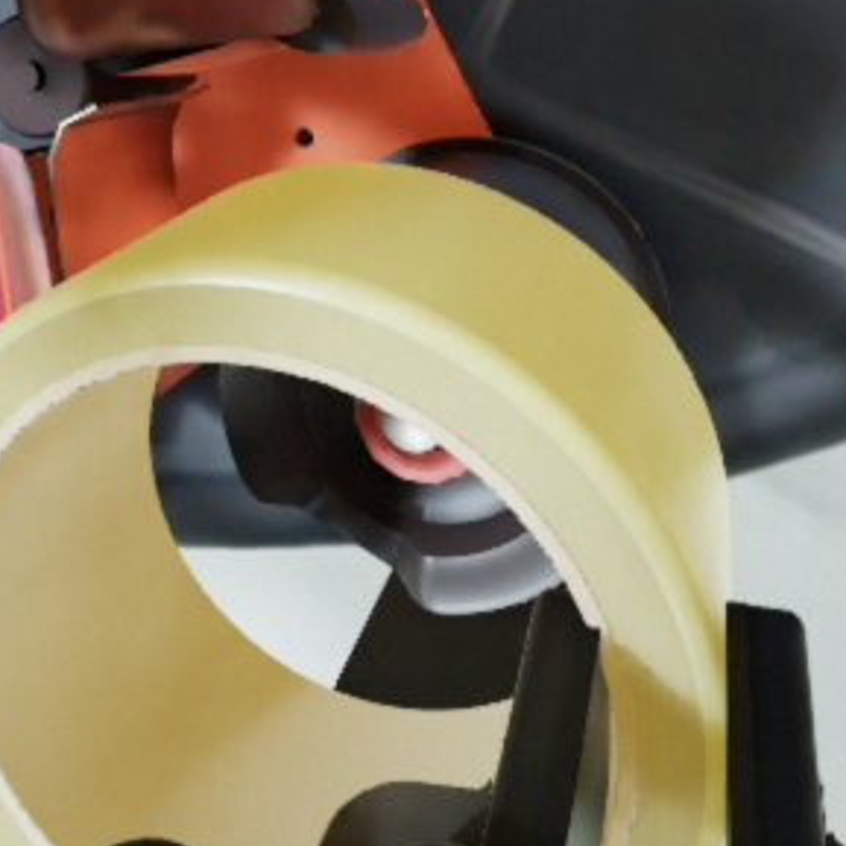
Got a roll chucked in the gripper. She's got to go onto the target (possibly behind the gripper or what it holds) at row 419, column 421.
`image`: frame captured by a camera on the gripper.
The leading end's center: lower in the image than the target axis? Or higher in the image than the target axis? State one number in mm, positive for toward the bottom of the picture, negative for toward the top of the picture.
3
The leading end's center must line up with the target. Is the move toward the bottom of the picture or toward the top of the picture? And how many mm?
3 mm up
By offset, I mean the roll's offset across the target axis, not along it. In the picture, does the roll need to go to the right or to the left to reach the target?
It needs to go to the right.
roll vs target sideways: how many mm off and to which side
2 mm, left
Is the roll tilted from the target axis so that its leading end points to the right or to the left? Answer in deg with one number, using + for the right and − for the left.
2
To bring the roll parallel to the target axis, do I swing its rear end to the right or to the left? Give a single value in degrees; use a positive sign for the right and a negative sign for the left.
2
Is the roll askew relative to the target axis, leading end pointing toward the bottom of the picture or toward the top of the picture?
up
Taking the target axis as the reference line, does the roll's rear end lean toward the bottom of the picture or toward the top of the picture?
down
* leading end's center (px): x=380, y=480
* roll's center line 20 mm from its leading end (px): x=338, y=553
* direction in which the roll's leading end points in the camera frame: [0.30, -0.20, 0.93]
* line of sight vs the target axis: 24°
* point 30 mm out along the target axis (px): x=374, y=495
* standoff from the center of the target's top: 19 mm
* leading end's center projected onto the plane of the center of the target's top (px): x=409, y=434
